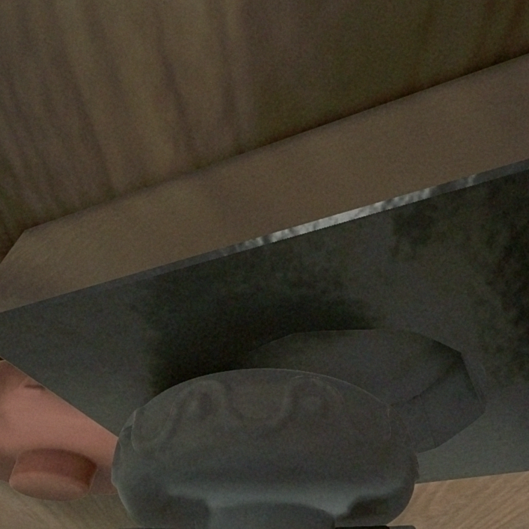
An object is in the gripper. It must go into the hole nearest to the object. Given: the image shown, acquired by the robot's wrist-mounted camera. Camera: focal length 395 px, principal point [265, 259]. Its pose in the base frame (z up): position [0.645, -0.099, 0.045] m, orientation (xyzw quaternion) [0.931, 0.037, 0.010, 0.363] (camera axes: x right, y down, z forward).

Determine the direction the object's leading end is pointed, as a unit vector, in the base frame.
[-0.01, 0.01, -1.00]
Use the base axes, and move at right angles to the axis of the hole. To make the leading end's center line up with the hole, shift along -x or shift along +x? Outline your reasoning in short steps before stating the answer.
Move right ≈ 16.9 mm, along [0.99, 0.17, 0.00]
Move farther from the camera ≈ 1.9 mm, along [0.17, -0.99, 0.00]
x: 16.9 × 0.99 + 1.9 × 0.17 = 17.1 mm
Final answer: +x
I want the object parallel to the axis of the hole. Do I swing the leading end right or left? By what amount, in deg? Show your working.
Leading end at [265, 429]
10 mm back along its center line: [265, 477]
If it were straight, that would be at [265, 477]
The difference has a component of 0.3 px right
At about 4.8 px/mm, that's 0.3 / 4.8 = 0.1 mm
Its tail end leans asin(0.1 / 10) = 1° that way, so its leading end points left
Final answer: 1 degree right
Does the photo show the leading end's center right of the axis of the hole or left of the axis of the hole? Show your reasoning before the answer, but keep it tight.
Leading end at [265, 429], hole at [338, 414]
Gap along the axis ≈ 3.7 mm
Pushed straight in, it lands at [265, 413]
Its miss has a component of 72.6 px left
Scale that way ≈ 4.3 px/mm
Offset = 72.6 / 4.3 = 16.9 mm
Final answer: left
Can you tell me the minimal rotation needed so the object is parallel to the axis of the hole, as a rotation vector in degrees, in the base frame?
[0, 0, 0]
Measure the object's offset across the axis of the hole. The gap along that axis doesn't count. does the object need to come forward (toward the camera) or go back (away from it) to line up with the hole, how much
back, 1.9 mm
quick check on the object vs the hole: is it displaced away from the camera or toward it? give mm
toward the camera, 1.9 mm
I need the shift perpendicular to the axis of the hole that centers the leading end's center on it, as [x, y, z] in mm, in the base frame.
[17.0, 0.9, 0.0]
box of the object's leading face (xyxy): [141, 362, 389, 473]
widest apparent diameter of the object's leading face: 249 px
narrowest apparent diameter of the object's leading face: 111 px
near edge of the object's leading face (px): [251, 362]
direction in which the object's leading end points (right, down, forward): [0.00, -0.68, 0.73]
